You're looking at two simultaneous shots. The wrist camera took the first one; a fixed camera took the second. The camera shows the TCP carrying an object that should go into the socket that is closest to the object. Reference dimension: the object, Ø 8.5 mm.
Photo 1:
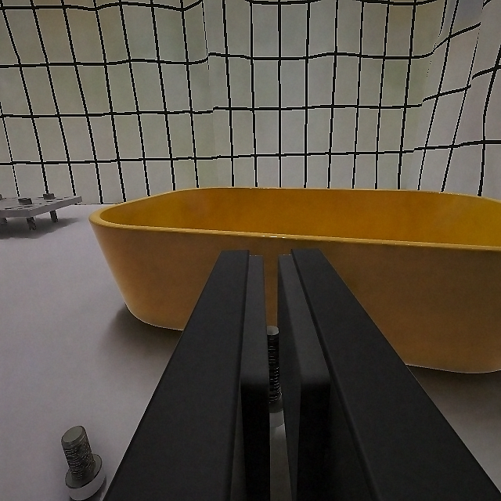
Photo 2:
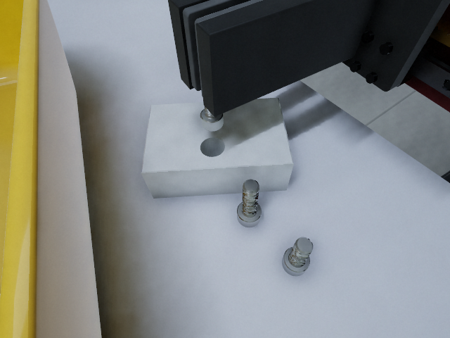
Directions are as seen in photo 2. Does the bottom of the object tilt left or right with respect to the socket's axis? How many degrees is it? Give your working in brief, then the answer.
Bottom at (212, 123)
10 mm back along its center line: (211, 105)
If it were straight, that would be at (210, 104)
The difference has a component of 0.1 px right
At about 2.72 px/mm, that's 0.1 / 2.72 = 0.0 mm
Its upper end leans asin(0.0 / 10) = 0° that way
Answer: 0 degrees

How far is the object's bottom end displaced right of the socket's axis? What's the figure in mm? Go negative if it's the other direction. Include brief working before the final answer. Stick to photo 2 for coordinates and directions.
Bottom at (212, 123), socket at (212, 147)
Gap along the axis ≈ 8.6 mm
Pushed straight in, it lands at (214, 138)
Its miss has a component of 2.6 px right
Scale that way ≈ 2.4 px/mm
Offset = 2.6 / 2.4 = 1.1 mm
Answer: 1.1

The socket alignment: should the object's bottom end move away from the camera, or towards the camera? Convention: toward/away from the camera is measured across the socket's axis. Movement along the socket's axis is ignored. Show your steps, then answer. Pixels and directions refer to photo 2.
Photo 2: bottom at (212, 123), socket at (212, 147)
Photo 1: bottom at (272, 413), socket at (258, 426)
Let g be the gap along the axis, d the offset away from photo 2's camera, and s the offset to the right in photo 2
s ≈ 1.1 mm
In photo 2 it looks 9.0 mm out along the axis: 0.63 g + 0.77 d - 0.01 s = 9.0
In photo 1 it looks 2.9 mm out along the axis: 0.61 g - 0.36 d - 0.7 s = 2.9
Solving: g = 8.7 mm, d = 4.6 mm
Answer: towards

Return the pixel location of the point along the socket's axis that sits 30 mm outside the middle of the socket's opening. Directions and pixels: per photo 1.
(258, 338)

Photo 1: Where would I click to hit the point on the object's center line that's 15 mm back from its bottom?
(271, 368)

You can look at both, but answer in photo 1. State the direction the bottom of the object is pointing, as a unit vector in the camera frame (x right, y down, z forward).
[0.03, 0.95, 0.32]

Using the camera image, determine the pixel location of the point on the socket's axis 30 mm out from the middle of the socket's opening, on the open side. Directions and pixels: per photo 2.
(206, 88)

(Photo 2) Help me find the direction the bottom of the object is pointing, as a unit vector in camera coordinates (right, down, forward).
[0.03, 0.55, 0.83]

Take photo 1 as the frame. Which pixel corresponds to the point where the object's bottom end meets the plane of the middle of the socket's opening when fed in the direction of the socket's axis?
(271, 436)
